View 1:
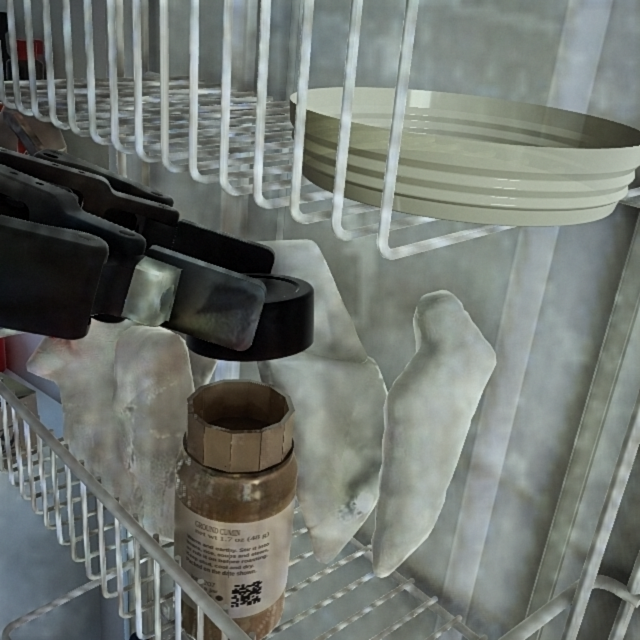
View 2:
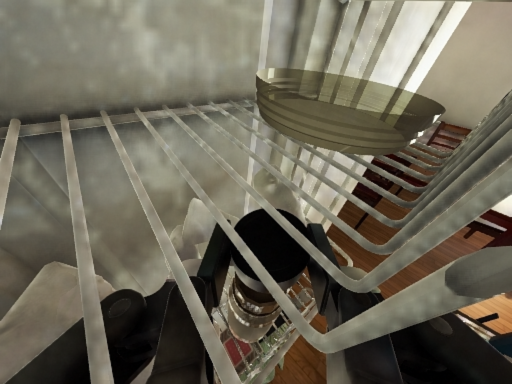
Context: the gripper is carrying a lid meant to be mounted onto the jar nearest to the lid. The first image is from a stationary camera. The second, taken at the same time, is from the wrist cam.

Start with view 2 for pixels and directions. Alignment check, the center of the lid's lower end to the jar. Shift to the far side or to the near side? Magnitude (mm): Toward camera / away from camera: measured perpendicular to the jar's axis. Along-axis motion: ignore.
near side, 2.0 mm
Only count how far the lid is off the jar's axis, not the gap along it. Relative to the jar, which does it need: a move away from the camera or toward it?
toward
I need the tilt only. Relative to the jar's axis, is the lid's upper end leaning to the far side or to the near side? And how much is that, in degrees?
near side, 7.1°
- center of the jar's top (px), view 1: (241,403)
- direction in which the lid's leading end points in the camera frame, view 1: [0.00, 0.96, 0.29]
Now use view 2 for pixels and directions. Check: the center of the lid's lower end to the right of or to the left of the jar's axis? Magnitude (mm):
right, 0.4 mm
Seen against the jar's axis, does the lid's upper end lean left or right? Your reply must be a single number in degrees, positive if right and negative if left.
-5.2
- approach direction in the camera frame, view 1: [-0.10, 0.91, 0.40]
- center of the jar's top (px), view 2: (261,275)
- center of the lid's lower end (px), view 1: (250,339)
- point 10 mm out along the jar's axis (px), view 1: (242,379)
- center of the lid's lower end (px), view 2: (268,253)
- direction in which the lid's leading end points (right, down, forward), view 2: [0.02, 0.69, 0.72]
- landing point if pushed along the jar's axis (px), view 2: (263,273)
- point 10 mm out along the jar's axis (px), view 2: (263,269)
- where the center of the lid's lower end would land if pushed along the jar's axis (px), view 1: (245,405)
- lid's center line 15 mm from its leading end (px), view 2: (269,242)
